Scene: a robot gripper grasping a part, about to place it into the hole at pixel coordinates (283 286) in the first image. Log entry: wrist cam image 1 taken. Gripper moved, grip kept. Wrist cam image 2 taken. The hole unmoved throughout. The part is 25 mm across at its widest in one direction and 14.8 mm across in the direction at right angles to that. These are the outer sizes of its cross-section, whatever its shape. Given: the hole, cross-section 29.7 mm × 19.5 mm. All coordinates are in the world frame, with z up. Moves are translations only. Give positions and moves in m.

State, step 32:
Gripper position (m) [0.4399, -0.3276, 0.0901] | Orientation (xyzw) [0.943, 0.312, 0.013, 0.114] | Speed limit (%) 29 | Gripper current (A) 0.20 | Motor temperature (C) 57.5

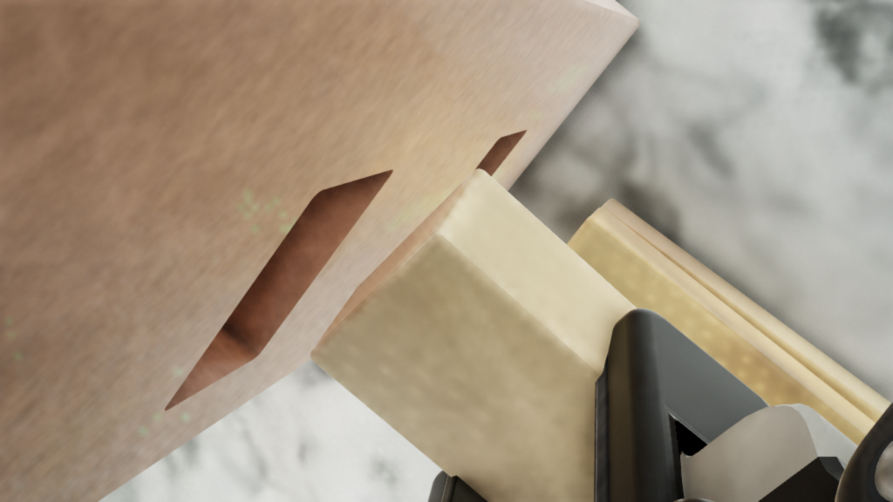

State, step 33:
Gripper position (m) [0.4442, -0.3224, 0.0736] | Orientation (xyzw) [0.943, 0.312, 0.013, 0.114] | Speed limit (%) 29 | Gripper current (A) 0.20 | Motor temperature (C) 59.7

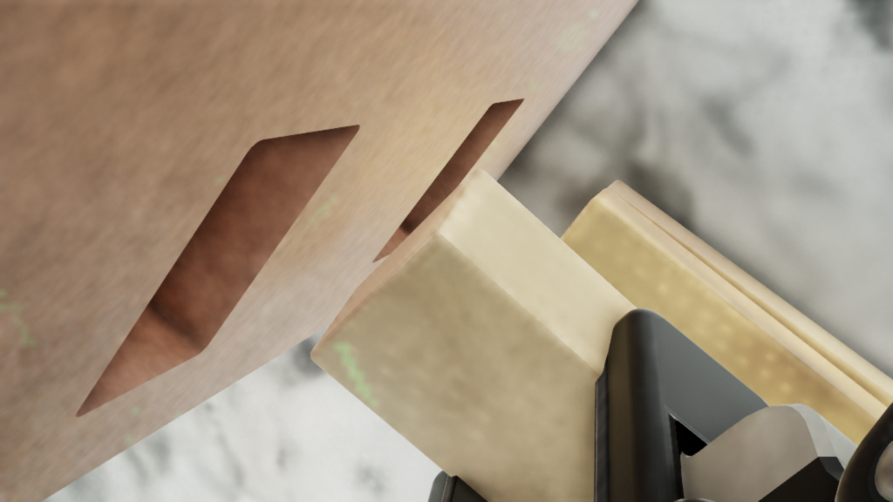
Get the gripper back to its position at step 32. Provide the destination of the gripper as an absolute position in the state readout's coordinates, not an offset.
[0.4399, -0.3276, 0.0901]

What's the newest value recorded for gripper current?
0.20 A
